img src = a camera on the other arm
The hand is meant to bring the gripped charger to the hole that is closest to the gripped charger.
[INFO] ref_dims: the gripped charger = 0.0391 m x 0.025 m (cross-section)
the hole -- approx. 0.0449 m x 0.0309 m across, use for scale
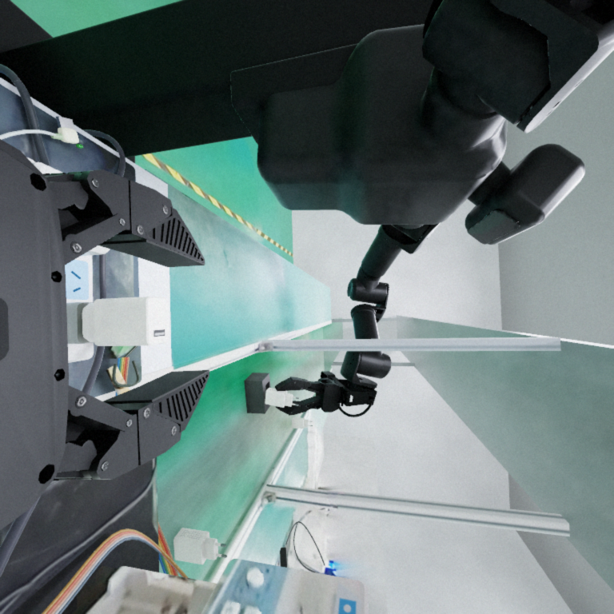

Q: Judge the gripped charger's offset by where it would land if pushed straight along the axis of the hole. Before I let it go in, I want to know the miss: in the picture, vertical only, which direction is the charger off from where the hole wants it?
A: Down
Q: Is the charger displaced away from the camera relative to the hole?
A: No
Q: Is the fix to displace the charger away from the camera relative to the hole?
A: Yes
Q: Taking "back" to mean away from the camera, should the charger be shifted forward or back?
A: back
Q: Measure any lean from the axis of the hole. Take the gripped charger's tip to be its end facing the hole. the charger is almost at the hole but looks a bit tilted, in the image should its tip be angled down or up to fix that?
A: its tip should be angled down.
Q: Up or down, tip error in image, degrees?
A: Up 8°
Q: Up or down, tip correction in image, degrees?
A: Down 8°
